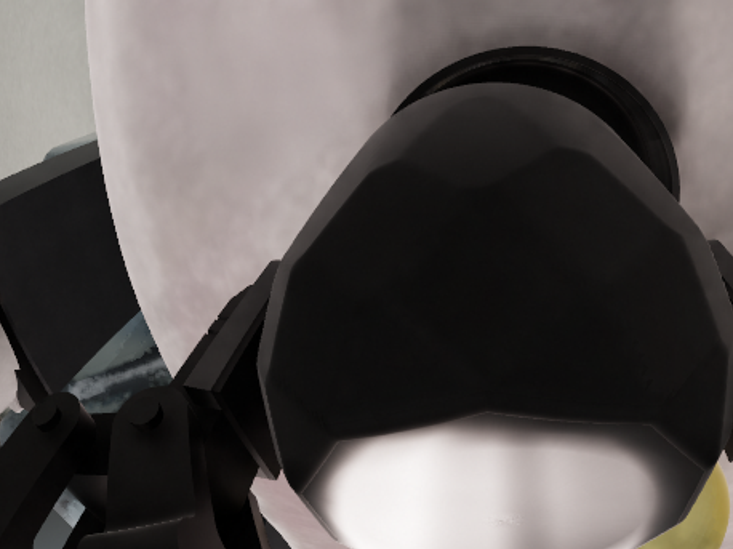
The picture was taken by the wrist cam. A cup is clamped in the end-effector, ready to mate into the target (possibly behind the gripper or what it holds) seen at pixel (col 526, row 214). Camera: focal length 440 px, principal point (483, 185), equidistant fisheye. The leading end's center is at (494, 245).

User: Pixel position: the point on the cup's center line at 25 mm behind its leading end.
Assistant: (497, 311)
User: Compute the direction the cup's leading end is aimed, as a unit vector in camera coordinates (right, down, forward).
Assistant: [0.00, -0.37, 0.93]
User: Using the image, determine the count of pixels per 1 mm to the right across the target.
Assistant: 4.0
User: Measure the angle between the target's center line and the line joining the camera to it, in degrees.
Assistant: 23
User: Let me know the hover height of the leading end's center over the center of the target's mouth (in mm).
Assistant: 10.1
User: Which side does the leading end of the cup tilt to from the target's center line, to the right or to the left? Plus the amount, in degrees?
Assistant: 0 deg
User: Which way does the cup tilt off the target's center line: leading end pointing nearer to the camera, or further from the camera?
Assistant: Nearer
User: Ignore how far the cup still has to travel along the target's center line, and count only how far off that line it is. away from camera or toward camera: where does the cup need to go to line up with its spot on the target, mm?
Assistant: toward camera, 2.7 mm
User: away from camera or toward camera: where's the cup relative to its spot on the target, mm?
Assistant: away from camera, 2.7 mm
